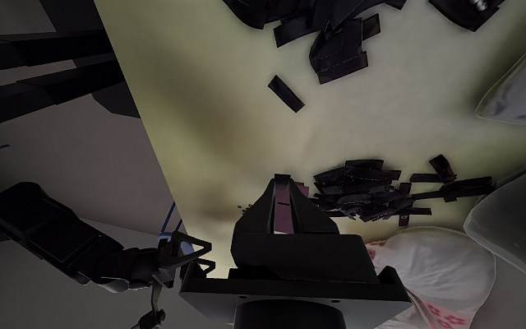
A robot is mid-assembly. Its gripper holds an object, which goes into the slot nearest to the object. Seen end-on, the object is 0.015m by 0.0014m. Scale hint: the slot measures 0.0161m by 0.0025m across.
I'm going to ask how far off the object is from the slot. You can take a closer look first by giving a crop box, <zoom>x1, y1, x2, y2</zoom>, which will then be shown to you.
<zoom>240, 140, 340, 240</zoom>
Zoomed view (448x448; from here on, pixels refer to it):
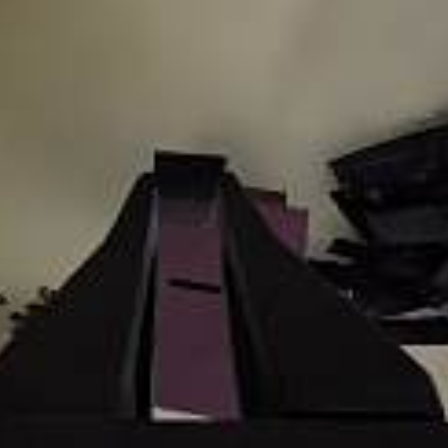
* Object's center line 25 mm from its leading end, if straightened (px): (182, 202)

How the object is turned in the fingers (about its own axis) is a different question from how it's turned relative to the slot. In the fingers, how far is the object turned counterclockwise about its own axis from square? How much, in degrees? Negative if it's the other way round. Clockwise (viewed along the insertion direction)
-5.1
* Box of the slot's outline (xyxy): [169, 278, 224, 294]
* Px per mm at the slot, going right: 3.4
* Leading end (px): (177, 224)
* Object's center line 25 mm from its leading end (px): (182, 199)
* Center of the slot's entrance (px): (196, 286)

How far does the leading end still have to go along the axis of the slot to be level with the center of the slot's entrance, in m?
Unclear when looking along the axis: probably 0.0040 to 0.0290 m. A look from the side would help.
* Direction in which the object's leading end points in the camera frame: [0.05, 0.38, 0.92]

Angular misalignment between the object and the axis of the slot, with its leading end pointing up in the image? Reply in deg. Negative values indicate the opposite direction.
-1.2
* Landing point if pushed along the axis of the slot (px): (174, 241)

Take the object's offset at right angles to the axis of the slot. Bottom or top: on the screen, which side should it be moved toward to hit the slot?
bottom

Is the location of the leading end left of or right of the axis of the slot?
Left

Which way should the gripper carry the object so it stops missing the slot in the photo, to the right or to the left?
It should carry it to the right.
